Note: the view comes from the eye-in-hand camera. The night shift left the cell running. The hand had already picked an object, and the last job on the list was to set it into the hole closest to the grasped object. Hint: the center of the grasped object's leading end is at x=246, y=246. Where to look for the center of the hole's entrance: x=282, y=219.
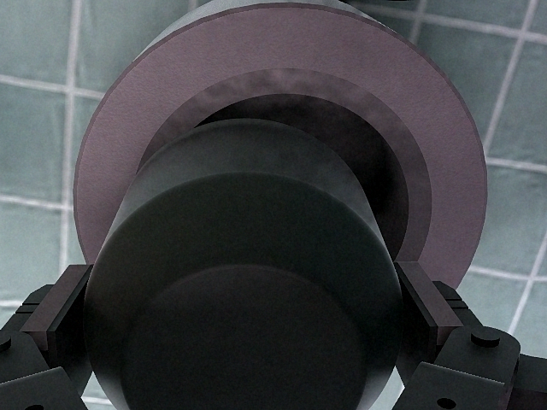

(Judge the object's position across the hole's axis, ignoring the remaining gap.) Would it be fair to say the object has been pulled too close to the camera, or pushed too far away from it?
pushed
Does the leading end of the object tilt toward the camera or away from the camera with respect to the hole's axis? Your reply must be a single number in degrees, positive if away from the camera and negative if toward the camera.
6
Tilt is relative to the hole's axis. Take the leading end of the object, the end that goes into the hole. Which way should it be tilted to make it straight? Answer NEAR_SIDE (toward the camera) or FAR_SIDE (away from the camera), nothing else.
NEAR_SIDE
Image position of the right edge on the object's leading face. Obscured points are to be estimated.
x=374, y=238
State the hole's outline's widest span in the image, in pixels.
254 px
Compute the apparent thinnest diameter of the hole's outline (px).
230 px
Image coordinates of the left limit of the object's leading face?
x=117, y=254
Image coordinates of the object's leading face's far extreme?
x=254, y=359
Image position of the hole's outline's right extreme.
x=408, y=211
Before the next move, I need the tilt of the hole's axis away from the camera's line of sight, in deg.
25°
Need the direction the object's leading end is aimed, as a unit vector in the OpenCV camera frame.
[-0.04, -0.30, 0.95]
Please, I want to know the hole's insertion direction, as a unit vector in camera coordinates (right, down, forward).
[-0.04, -0.40, 0.92]
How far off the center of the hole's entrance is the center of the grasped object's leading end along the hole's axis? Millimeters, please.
7.1 mm
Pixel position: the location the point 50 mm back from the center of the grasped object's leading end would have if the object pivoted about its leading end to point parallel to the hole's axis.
x=245, y=351
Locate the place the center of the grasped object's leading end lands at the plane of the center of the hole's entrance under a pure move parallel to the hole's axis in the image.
x=246, y=235
